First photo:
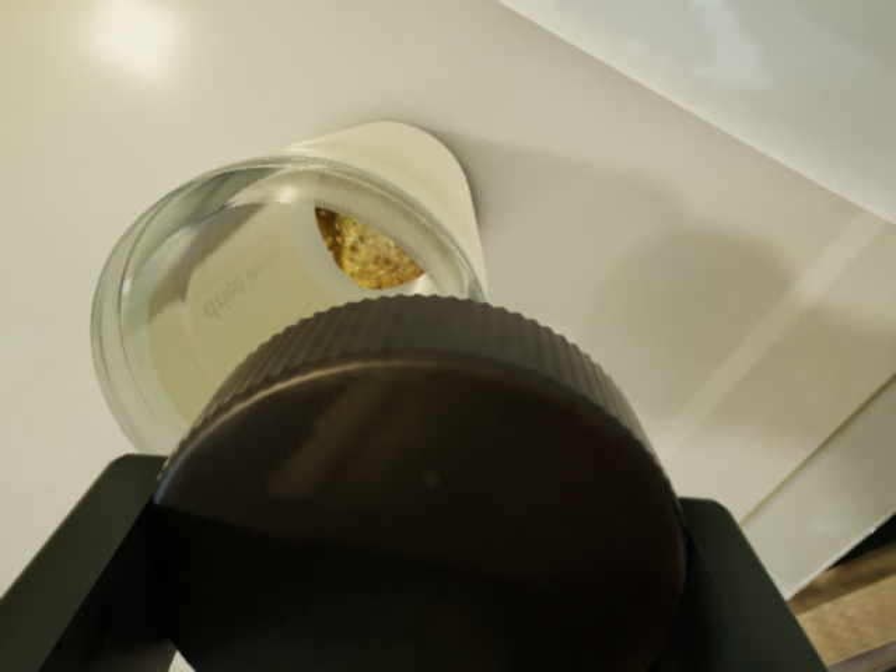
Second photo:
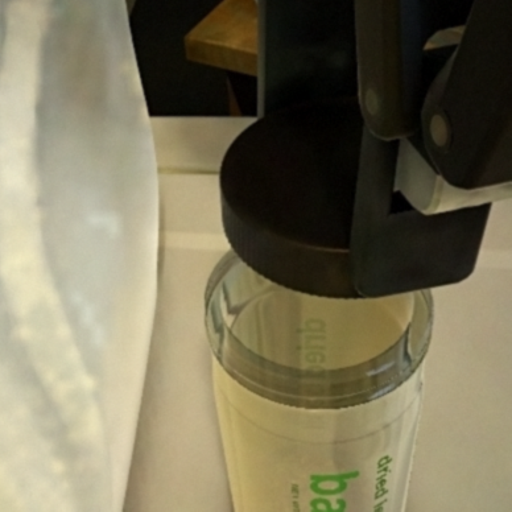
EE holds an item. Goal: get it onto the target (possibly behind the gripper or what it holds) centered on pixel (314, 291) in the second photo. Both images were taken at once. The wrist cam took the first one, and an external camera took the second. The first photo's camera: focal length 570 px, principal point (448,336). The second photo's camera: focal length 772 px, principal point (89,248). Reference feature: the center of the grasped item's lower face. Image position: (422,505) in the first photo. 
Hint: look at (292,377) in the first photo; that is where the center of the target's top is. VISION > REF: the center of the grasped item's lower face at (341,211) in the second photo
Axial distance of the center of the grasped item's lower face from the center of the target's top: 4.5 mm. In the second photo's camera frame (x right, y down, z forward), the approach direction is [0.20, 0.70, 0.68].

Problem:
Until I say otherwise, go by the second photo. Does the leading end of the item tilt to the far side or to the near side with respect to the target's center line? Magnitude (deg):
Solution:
Near side, 1°

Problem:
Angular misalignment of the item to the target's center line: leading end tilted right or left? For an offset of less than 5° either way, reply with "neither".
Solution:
neither

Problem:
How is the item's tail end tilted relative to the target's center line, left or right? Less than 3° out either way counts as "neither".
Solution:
neither

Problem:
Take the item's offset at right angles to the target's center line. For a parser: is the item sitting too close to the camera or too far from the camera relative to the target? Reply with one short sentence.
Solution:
It is too far from the camera.
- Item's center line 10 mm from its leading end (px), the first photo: (417,574)
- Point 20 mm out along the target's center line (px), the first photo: (226,490)
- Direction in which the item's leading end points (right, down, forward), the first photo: [0.01, -0.40, 0.92]
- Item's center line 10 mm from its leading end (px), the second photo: (343,175)
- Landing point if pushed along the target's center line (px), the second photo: (341,226)
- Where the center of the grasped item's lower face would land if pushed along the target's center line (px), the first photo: (424,480)

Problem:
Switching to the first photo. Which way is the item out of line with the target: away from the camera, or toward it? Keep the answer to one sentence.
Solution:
It is out of line away from the camera.

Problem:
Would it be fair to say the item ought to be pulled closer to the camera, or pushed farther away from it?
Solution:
pulled
